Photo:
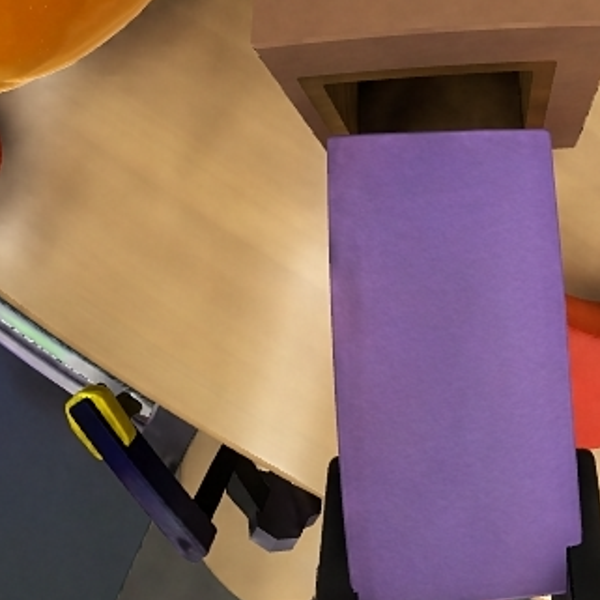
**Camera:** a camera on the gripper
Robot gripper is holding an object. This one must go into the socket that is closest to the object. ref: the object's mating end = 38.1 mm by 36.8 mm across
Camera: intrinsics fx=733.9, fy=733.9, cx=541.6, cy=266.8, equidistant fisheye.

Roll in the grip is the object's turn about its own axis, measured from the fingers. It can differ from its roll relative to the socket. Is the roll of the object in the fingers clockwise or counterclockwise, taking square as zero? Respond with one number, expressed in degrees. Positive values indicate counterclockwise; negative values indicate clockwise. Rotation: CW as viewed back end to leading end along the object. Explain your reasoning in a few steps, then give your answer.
Across its leading end, its midline runs from x=336, y=168 to x=531, y=161
Square in the fingers, that would run from x=337, y=171 to x=533, y=158
So it's rolled about 6° clockwise
=> -6
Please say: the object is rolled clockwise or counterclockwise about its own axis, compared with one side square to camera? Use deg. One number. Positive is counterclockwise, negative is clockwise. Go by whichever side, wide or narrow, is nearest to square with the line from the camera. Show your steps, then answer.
Across its leading end, its midline runs from x=336, y=168 to x=531, y=161
Square to the camera, that would run from x=336, y=170 to x=532, y=159
So it's rolled about 3° clockwise
=> -3
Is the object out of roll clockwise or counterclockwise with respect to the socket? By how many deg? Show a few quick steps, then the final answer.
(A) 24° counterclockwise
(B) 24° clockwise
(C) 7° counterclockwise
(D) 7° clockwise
Across its leading end, its midline runs from x=336, y=168 to x=531, y=161
Matched to the socket, that would run from x=337, y=171 to x=533, y=157
So it's rolled about 7° clockwise
=> D
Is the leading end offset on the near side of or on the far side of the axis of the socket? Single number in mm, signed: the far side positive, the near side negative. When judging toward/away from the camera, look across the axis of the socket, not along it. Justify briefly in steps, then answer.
Leading end at x=434, y=164, socket at x=434, y=113
Gap along the axis ≈ 12.6 mm
Pushed straight in, it lands at x=432, y=101
Its miss has a component of 12.9 px to the near side
Scale that way ≈ 1.81 px/mm
Offset = 12.9 / 1.81 = 7.1 mm
=> -7.1
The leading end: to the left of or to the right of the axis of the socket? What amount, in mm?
0.4 mm left
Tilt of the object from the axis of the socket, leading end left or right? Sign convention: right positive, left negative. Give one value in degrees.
0
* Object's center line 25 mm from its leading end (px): x=442, y=298
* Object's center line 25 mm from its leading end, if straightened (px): x=441, y=298
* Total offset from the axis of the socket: 7.1 mm
